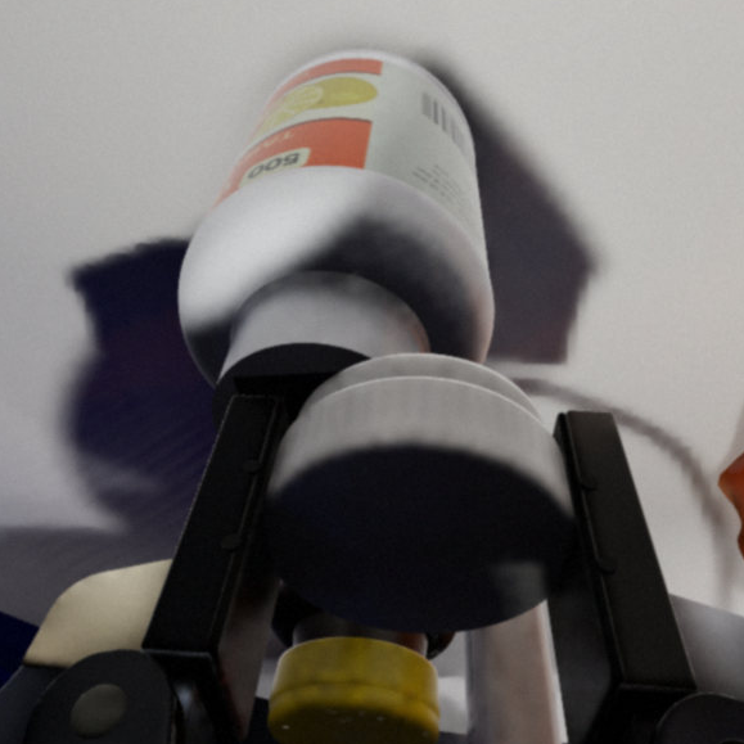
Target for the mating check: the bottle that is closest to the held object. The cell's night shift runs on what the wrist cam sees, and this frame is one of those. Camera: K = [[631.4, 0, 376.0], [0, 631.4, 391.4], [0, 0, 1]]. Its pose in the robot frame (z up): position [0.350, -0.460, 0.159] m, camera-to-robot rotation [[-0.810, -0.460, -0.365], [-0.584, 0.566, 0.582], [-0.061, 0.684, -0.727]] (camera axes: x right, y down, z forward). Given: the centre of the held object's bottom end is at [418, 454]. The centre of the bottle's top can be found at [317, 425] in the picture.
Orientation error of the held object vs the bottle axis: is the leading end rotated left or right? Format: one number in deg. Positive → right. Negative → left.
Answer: 1.2

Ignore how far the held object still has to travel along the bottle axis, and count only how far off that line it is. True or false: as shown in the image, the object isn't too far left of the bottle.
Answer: True

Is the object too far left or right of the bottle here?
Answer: right

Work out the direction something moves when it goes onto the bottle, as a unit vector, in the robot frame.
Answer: [0.00, 0.00, -1.00]

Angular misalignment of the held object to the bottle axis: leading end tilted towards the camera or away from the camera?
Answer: Away

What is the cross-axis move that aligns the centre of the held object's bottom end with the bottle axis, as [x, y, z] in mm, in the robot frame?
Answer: [12.3, 9.0, 0.0]

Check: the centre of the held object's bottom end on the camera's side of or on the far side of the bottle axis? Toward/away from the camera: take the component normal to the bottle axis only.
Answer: Camera's side

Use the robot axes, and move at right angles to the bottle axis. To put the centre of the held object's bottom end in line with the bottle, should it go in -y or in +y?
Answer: +y

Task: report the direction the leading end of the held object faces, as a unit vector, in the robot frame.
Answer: [-0.04, 0.03, -1.00]

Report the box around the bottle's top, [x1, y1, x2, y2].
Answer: [210, 342, 424, 491]

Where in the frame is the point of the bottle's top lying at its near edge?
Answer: [319, 342]

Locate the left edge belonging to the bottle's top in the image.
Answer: [210, 415]

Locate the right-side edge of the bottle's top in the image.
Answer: [424, 436]

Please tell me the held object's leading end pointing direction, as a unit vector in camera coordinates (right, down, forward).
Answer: [0.08, -0.65, 0.76]

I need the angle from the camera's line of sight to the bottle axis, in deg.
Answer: 47.1

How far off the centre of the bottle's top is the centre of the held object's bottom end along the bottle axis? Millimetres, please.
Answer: 5 mm

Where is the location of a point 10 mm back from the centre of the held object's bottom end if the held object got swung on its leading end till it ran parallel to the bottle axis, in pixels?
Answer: [418, 511]

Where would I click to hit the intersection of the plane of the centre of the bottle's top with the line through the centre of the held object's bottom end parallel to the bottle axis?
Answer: [419, 430]

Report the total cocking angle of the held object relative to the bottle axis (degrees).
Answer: 3.0
